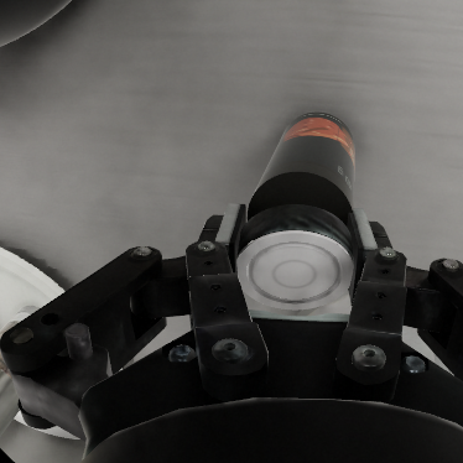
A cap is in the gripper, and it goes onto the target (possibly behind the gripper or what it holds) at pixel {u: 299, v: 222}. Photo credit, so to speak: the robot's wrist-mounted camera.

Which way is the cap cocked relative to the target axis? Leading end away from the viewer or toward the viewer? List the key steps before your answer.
Leading end at (294, 246)
10 mm back along its center line: (294, 268)
If it were straight, that would be at (291, 262)
The difference has a component of 6.3 px away from the viewer
At about 2.49 px/mm, that's 6.3 / 2.49 = 2.5 mm
Its tail end leans asin(2.5 / 10) = 14° that way, so its leading end points toward the viewer
=> toward
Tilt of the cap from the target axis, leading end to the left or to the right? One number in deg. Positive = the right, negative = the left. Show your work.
Leading end at (294, 246)
10 mm back along its center line: (294, 268)
If it were straight, that would be at (291, 262)
The difference has a component of 4.8 px to the right
At about 2.99 px/mm, that's 4.8 / 2.99 = 1.6 mm
Its tail end leans asin(1.6 / 10) = 9° that way, so its leading end points to the left
=> -9
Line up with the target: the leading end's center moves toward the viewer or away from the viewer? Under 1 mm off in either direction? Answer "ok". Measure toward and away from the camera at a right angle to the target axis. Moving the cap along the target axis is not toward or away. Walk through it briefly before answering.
Leading end at (294, 246), target at (299, 222)
Gap along the axis ≈ 12.2 mm
Pushed straight on, it lands at (298, 230)
Its miss has a component of 8.5 px away from the viewer
Scale that way ≈ 2.36 px/mm
Offset = 8.5 / 2.36 = 3.6 mm
=> toward
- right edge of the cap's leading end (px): (350, 253)
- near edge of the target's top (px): (311, 172)
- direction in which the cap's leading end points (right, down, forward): [0.07, -0.62, 0.78]
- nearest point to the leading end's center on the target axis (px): (296, 238)
